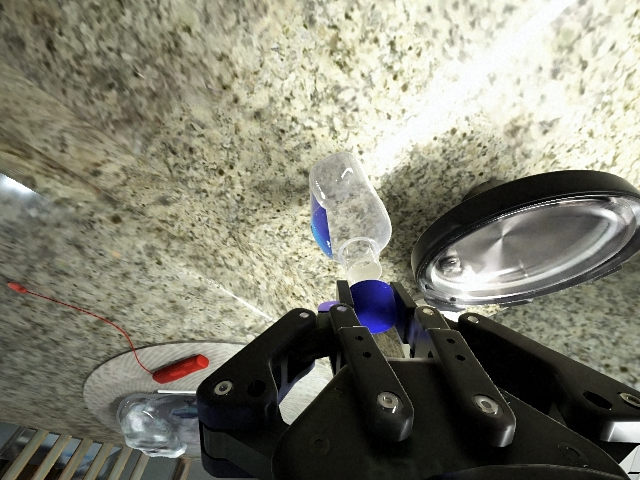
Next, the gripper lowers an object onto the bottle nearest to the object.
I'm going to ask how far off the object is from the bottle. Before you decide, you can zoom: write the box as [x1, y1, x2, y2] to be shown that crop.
[300, 220, 410, 330]
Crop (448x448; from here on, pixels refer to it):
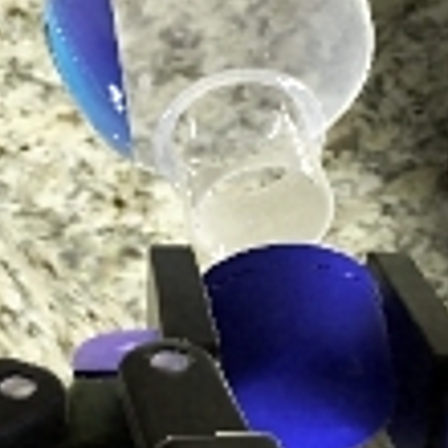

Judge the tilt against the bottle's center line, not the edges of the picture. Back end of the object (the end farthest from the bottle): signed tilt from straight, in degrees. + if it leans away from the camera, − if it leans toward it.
3.6°

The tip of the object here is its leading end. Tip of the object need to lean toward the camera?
No

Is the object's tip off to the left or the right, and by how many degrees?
The right, 5.6°

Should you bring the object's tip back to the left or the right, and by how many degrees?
The left, 5.6°

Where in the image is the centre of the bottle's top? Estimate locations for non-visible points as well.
[260, 216]

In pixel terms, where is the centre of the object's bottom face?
[281, 305]

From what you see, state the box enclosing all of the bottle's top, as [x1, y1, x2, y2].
[187, 159, 334, 268]

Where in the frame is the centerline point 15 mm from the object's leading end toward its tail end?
[293, 388]

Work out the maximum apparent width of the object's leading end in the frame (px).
193 px

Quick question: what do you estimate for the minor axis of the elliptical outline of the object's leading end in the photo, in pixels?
118 px

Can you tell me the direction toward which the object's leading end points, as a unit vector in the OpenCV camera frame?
[0.03, -0.64, 0.76]

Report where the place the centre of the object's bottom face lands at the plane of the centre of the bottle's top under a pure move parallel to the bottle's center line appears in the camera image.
[259, 225]
